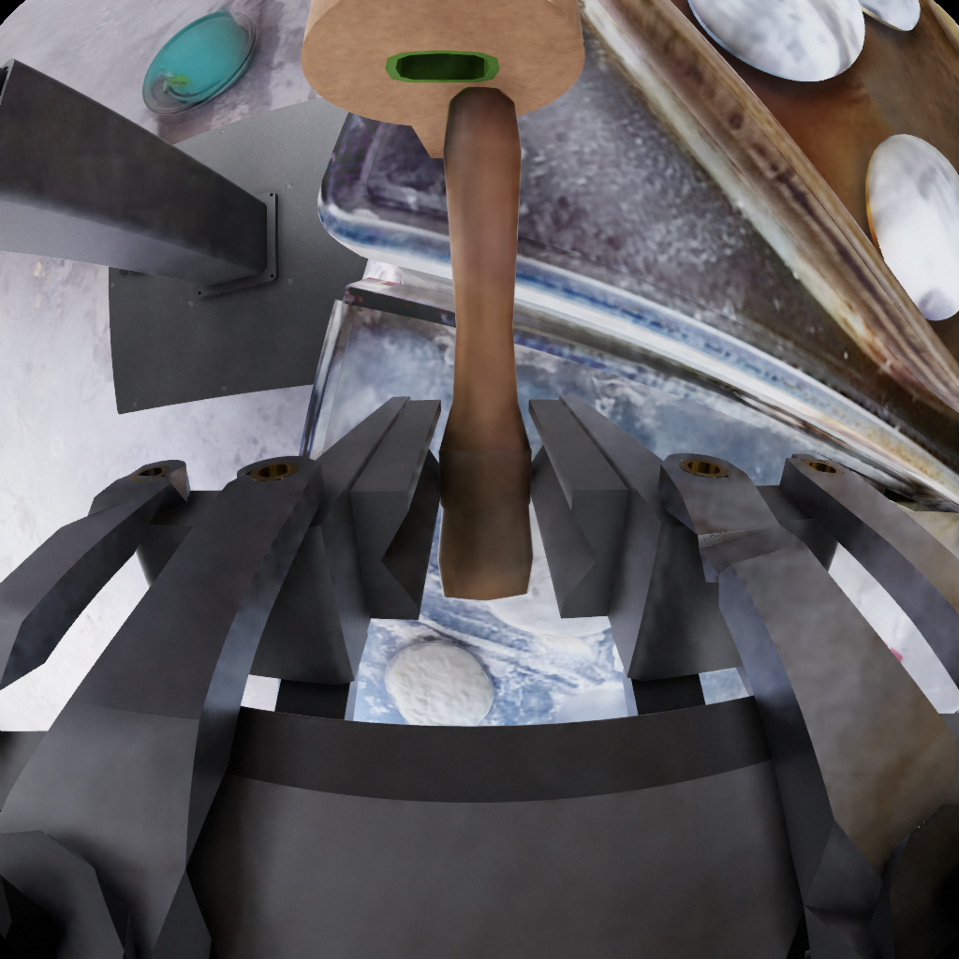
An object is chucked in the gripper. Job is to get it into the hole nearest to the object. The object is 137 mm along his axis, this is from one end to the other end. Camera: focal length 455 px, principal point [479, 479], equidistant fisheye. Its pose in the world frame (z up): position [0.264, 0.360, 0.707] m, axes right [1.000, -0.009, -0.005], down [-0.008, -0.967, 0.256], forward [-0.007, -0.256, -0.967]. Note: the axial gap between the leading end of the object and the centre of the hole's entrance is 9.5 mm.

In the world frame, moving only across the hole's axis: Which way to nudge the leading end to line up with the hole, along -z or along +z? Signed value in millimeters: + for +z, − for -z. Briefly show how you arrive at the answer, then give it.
Move right ≈ -10.6 mm, along [1.00, 0.00, -0.04]
Move to the far side ≈ 1.2 mm, along [-0.04, 0.00, -1.00]
z: -10.6 × -0.04 + 1.2 × -1.0 = -0.8 mm
So: -0.8

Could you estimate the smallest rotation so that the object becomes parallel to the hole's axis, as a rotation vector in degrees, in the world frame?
[5, 0, 0]

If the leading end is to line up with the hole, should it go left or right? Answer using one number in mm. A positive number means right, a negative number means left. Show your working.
Leading end at [481, 89], hole at [442, 67]
Gap along the axis ≈ 9.5 mm
Pushed straight in, it lands at [481, 64]
Its miss has a component of 38.9 px right
Scale that way ≈ 3.65 px/mm
Offset = 38.9 / 3.65 = 10.7 mm
So: -10.7

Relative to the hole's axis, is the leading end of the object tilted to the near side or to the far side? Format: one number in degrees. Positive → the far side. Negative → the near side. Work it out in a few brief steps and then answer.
If it were straight, the object would be seen about 56° from end-on
It's seen about 51° from end-on
Its rear end leans 56 - 51 = 5° to the near side, so its leading end points to the far side
So: 5

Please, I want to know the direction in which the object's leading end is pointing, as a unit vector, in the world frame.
[0.00, 1.00, -0.09]

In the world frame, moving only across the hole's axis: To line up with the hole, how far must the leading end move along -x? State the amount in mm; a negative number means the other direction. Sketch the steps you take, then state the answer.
Move right ≈ -10.6 mm, along [1.00, 0.00, -0.04]
Move to the far side ≈ 1.2 mm, along [-0.04, 0.00, -1.00]
x: -10.6 × 1.0 + 1.2 × -0.04 = -10.6 mm
So: 10.6
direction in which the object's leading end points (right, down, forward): [-0.01, -0.99, -0.17]
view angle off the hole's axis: 53 deg
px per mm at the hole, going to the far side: 1.9
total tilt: 5 deg
